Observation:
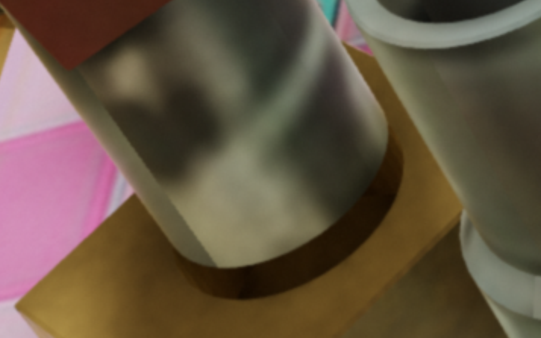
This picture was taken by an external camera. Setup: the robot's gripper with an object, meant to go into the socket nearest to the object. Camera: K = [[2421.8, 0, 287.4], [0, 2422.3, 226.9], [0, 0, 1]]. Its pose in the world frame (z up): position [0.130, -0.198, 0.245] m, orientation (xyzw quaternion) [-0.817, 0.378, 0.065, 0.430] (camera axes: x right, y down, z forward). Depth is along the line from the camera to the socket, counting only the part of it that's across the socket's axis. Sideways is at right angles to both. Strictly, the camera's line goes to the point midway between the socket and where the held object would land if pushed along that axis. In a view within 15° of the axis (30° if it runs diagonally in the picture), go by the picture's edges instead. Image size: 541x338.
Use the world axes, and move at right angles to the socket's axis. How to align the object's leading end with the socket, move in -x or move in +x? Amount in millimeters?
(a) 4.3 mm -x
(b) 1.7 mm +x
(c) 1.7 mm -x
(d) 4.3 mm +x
c
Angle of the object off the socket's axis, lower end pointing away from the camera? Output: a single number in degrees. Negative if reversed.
-2.0
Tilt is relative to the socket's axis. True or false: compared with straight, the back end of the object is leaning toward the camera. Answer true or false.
false
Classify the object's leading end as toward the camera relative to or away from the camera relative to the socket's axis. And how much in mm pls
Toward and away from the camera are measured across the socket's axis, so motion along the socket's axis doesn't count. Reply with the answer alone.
3.3 mm away
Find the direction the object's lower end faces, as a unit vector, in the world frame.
[0.00, -0.04, -1.00]
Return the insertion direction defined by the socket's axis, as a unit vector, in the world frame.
[0.00, 0.00, -1.00]
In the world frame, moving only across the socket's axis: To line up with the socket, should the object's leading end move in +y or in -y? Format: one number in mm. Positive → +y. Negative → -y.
-2.9
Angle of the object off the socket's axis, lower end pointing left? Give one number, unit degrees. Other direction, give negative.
-0.4
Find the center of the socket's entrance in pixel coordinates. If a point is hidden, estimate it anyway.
(286, 200)
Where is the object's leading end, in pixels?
(275, 173)
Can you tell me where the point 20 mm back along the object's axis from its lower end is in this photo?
(209, 75)
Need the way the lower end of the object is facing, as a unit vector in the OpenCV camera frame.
[0.45, 0.67, 0.59]
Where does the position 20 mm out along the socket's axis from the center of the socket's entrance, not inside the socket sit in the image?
(223, 104)
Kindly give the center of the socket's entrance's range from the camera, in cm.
34.5 cm
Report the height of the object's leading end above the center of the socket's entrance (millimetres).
2.6
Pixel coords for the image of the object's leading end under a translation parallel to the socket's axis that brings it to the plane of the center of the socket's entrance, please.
(283, 185)
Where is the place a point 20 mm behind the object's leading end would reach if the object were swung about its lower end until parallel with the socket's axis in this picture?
(212, 77)
